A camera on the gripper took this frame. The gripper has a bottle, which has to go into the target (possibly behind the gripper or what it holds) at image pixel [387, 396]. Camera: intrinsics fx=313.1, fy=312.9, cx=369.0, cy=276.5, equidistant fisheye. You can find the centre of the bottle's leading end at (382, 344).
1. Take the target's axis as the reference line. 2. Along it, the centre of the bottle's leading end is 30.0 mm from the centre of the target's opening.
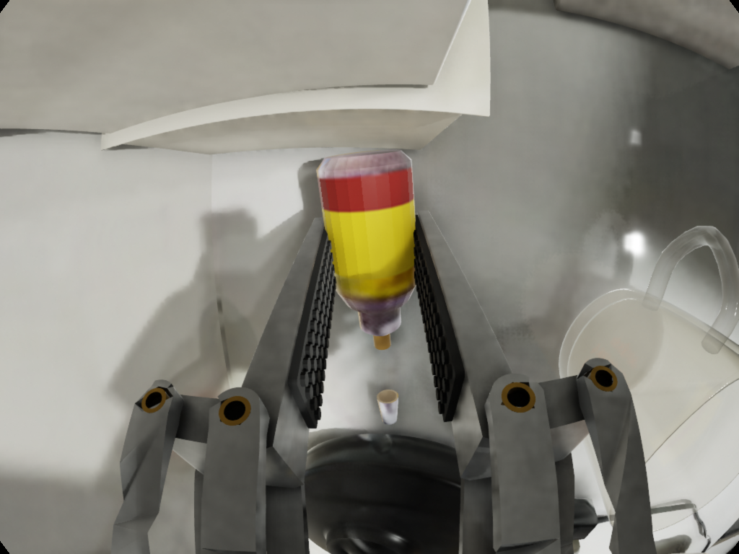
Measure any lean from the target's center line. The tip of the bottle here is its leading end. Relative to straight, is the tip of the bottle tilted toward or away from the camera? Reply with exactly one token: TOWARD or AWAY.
AWAY
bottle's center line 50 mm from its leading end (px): (371, 236)
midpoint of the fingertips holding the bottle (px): (373, 241)
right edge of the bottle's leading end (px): (390, 343)
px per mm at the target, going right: 2.0
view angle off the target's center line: 49.8°
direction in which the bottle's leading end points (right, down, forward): [0.10, 0.90, 0.43]
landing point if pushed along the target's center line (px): (387, 396)
